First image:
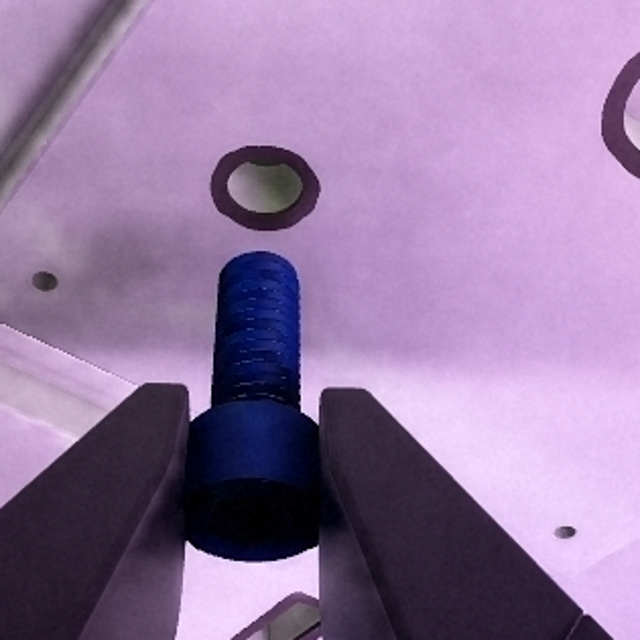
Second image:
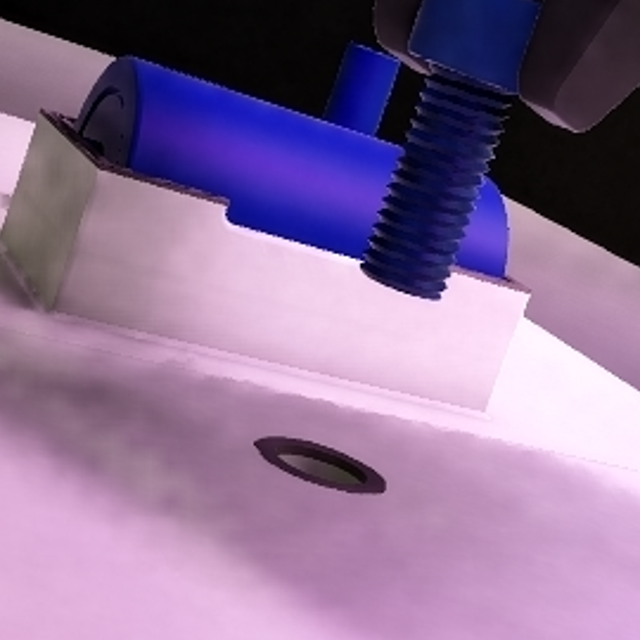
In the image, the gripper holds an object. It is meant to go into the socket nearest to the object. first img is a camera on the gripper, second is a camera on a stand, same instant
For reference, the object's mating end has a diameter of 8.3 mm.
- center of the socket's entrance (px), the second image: (321, 464)
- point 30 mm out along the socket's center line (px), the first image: (256, 388)

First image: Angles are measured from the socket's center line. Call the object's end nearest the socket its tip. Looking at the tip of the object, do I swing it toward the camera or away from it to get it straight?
Away
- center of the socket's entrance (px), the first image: (264, 189)
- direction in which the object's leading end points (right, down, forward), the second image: [-0.35, 0.92, 0.16]
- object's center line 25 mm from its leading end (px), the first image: (252, 490)
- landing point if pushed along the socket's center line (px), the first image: (263, 171)

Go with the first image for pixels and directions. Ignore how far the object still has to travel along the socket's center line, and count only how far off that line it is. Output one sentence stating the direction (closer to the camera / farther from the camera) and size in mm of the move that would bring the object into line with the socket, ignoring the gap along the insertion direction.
Move it 3 mm farther from the camera.
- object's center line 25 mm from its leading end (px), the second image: (492, 24)
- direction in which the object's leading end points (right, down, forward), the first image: [0.02, -0.66, 0.75]
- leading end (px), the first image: (259, 280)
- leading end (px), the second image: (400, 284)
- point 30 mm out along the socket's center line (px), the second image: (432, 157)
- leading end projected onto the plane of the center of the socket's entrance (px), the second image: (336, 462)
